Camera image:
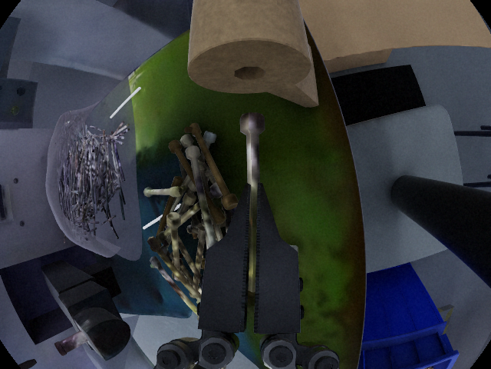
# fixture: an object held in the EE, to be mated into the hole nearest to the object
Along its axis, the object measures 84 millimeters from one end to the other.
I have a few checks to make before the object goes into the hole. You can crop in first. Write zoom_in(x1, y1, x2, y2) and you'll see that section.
zoom_in(160, 50, 340, 230)
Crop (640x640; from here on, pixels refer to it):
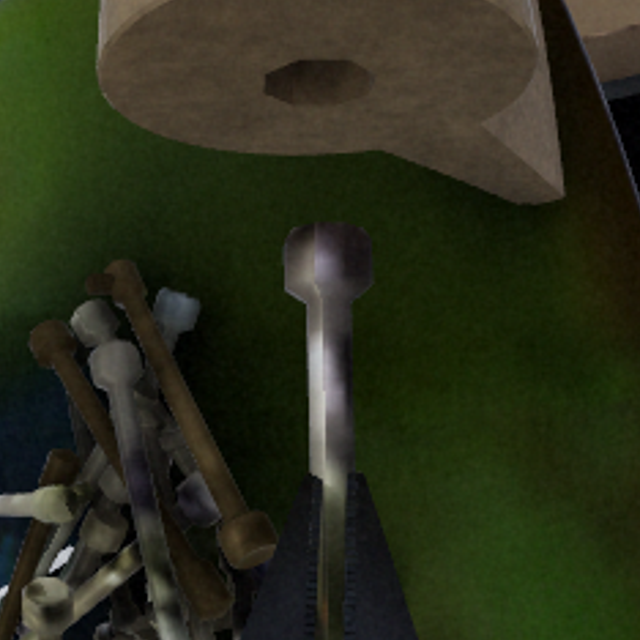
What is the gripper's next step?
It's lined up and straight, so guide it straight in.
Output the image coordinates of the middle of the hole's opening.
(319, 83)
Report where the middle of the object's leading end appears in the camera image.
(326, 231)
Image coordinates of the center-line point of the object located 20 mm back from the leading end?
(330, 393)
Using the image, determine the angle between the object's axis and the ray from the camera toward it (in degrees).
75.3
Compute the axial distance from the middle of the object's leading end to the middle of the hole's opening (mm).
20
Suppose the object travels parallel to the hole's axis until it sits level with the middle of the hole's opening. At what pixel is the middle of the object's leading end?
(319, 84)
